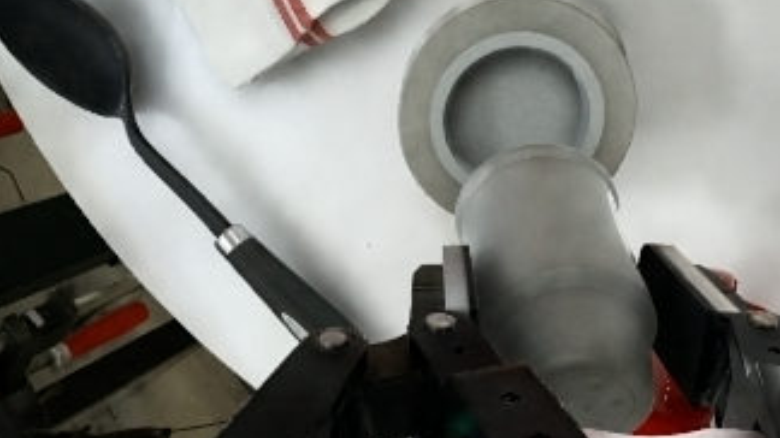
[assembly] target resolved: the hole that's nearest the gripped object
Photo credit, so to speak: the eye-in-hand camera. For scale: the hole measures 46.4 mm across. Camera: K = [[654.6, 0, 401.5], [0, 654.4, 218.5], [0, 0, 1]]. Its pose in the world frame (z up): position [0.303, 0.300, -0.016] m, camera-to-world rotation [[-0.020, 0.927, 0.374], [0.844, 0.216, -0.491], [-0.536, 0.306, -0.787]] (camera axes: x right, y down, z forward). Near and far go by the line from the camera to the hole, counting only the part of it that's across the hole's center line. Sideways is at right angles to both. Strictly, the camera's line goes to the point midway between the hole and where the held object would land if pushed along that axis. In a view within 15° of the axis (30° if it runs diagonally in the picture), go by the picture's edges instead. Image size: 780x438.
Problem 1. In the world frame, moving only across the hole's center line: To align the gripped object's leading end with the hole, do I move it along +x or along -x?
-x
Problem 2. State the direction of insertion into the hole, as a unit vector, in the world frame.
[0.00, -0.52, -0.86]
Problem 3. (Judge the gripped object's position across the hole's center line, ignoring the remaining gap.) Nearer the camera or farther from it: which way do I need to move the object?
Nearer the camera.
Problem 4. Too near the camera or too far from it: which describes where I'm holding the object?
Too far from it.
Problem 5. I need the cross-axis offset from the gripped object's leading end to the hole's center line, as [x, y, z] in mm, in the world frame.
[-19.5, -2.4, 1.4]
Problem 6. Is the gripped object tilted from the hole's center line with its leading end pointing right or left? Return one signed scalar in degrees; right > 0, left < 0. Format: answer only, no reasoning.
+6
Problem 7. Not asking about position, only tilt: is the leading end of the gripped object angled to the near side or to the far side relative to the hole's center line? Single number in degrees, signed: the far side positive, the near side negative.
-10
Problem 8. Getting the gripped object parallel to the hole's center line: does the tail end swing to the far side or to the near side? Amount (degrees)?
Near side, 10°
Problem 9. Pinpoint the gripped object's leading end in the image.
[534, 212]
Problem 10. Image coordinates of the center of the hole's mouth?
[516, 120]
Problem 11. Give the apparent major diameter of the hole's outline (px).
149 px
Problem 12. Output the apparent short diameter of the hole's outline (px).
140 px
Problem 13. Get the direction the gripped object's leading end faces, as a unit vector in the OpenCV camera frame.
[0.04, -0.55, 0.83]
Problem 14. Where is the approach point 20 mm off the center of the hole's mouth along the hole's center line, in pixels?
[526, 136]
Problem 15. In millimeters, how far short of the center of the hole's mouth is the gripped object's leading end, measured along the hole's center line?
Unclear from this far: probably 22 to 44 mm. A closer look would settle it.
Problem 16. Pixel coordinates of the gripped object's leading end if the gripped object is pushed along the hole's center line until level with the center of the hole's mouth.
[519, 179]
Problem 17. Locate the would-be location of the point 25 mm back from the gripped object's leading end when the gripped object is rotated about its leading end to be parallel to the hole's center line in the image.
[551, 248]
